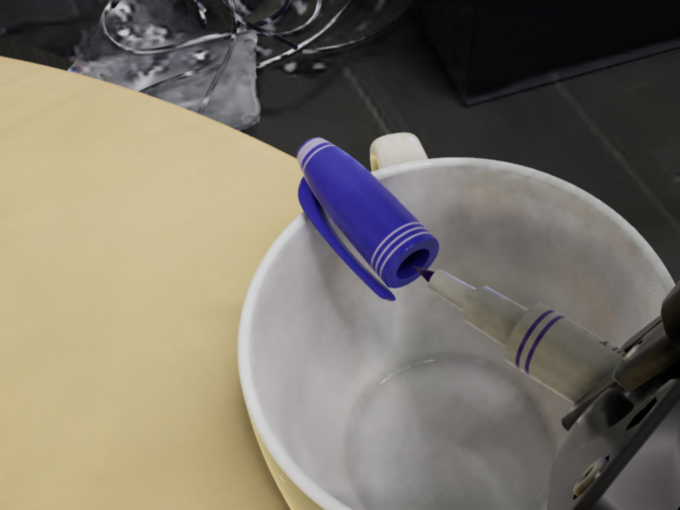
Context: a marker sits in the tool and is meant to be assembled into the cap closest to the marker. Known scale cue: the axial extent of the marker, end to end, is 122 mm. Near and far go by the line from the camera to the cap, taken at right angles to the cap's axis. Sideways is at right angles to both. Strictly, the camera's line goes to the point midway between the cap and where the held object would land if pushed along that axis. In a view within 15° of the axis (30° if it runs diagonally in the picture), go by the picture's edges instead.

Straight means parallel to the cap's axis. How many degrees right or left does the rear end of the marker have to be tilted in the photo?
15.0° left.
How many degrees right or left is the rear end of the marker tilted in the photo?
15.0° right.
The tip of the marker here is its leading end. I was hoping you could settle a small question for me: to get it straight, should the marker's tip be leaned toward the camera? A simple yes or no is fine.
Yes
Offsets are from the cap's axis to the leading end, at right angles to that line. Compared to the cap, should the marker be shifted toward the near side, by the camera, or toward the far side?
Toward the far side, 9 mm.
